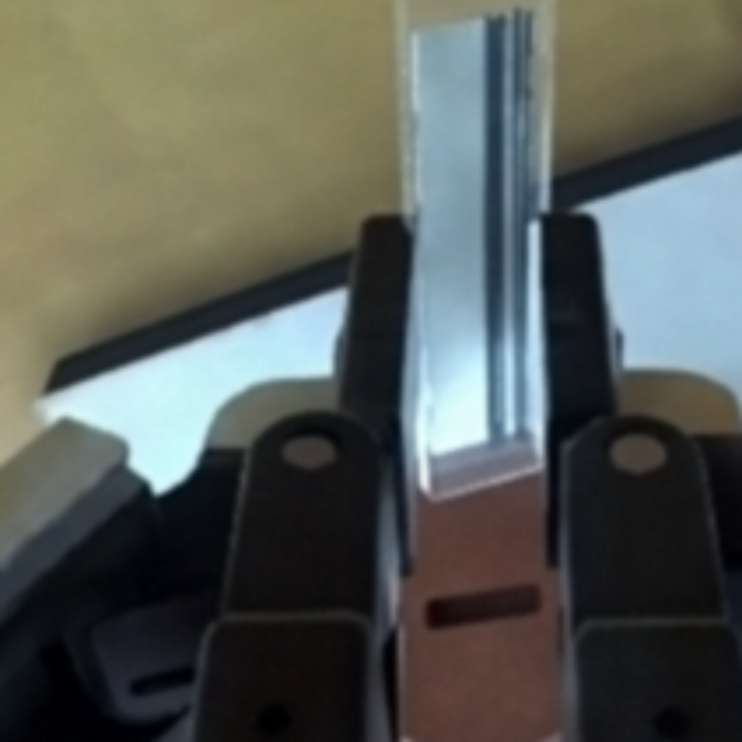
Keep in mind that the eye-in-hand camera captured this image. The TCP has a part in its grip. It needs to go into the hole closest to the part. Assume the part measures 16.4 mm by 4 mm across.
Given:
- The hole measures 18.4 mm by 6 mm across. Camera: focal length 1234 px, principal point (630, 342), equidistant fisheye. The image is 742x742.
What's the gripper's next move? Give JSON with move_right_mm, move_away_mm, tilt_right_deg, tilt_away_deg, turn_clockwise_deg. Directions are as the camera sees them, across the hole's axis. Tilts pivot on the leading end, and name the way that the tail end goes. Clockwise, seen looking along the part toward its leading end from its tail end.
{"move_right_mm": -6.4, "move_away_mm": 6.0, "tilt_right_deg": -12, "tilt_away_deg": -1, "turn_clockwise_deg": 21}
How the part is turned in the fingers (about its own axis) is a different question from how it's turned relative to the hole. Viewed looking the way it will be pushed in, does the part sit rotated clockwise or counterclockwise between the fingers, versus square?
counterclockwise
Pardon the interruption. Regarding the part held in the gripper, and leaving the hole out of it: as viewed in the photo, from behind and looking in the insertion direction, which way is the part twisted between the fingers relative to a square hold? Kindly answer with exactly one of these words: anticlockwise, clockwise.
anticlockwise
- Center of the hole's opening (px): (482, 606)
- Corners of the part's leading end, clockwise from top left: (419, 484), (534, 450), (546, 469), (430, 504)
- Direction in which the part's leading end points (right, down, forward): [-0.06, 0.80, 0.60]
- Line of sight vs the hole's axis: 38°
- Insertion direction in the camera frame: [0.14, 0.74, 0.66]
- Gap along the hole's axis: 33.3 mm
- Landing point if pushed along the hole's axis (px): (532, 621)
